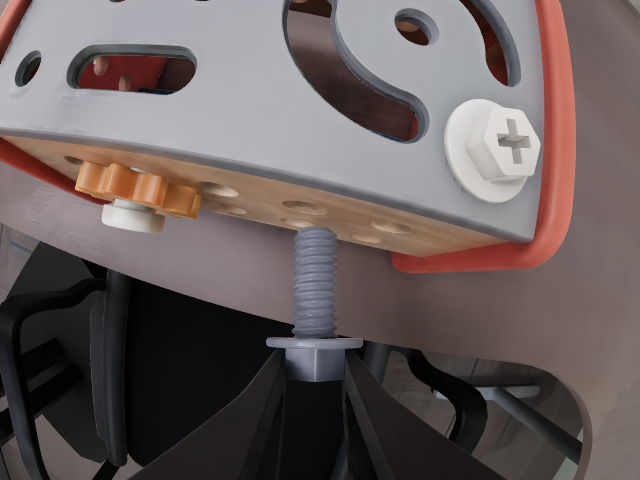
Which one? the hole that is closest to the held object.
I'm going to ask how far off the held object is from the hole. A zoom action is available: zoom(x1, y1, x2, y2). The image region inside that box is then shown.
zoom(210, 150, 440, 380)
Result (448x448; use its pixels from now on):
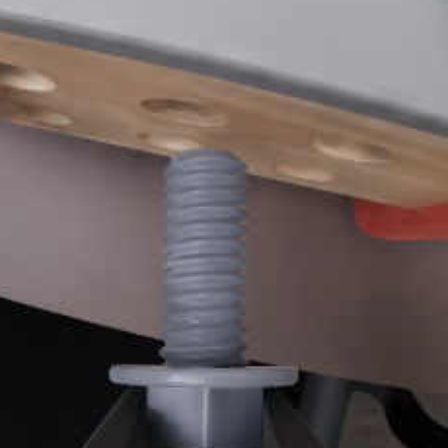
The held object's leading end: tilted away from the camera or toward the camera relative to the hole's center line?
Away
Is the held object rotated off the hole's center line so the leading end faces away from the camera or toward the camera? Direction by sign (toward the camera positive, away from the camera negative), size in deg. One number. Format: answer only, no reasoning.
-10
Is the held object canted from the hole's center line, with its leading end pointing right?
No
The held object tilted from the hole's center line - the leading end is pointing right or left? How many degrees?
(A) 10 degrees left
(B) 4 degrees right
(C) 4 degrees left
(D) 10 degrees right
A
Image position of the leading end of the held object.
(208, 159)
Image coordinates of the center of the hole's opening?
(185, 112)
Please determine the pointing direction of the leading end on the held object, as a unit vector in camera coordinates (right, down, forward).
[0.01, -0.95, 0.30]
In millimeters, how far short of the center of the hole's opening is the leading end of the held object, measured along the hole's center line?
9 mm
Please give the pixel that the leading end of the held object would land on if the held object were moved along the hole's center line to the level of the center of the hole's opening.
(216, 116)
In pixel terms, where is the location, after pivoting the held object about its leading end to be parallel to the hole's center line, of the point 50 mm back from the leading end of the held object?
(157, 418)
